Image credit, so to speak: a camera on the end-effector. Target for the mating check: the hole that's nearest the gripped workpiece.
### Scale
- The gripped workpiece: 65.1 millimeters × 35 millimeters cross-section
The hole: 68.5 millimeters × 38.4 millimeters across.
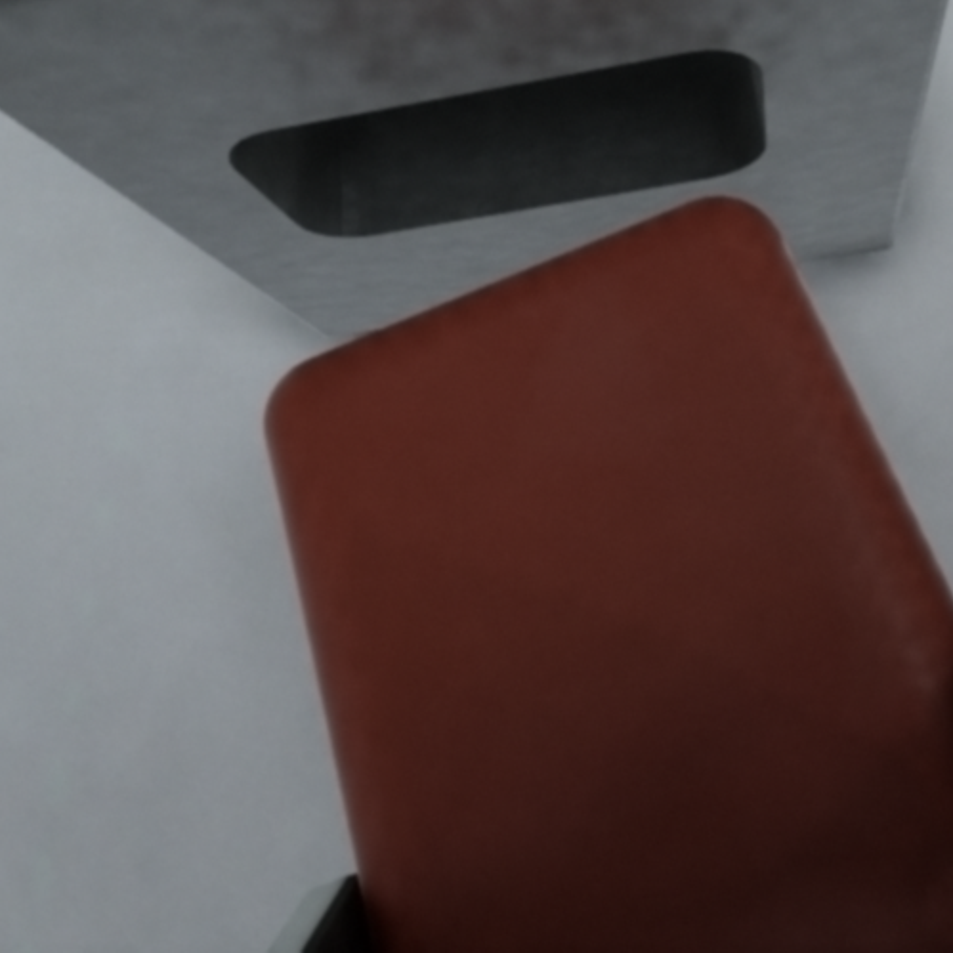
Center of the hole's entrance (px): [508, 156]
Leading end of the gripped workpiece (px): [521, 312]
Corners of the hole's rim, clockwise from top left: [203, 142], [760, 38], [768, 168], [319, 244]
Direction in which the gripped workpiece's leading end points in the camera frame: [-0.31, -0.83, 0.46]
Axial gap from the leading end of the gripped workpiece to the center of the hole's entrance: 22 mm
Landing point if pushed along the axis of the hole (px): [506, 156]
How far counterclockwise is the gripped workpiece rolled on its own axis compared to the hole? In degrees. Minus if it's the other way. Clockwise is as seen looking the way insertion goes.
1.5
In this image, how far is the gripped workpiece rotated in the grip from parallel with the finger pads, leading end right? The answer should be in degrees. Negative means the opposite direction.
0.8
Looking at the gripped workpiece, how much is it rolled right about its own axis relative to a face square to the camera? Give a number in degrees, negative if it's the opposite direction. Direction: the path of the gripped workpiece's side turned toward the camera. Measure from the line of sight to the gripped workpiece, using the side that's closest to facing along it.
-7.5
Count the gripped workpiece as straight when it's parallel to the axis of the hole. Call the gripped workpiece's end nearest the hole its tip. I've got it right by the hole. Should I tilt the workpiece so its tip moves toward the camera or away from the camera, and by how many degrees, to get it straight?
Tip toward the camera, 6.8°
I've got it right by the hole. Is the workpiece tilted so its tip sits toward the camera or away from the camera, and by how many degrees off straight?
Tip away from the camera, 6.8°
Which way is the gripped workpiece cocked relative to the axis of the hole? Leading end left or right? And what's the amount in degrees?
Left, 12.5°
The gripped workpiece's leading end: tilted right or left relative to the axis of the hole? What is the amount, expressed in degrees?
Left, 12.5°
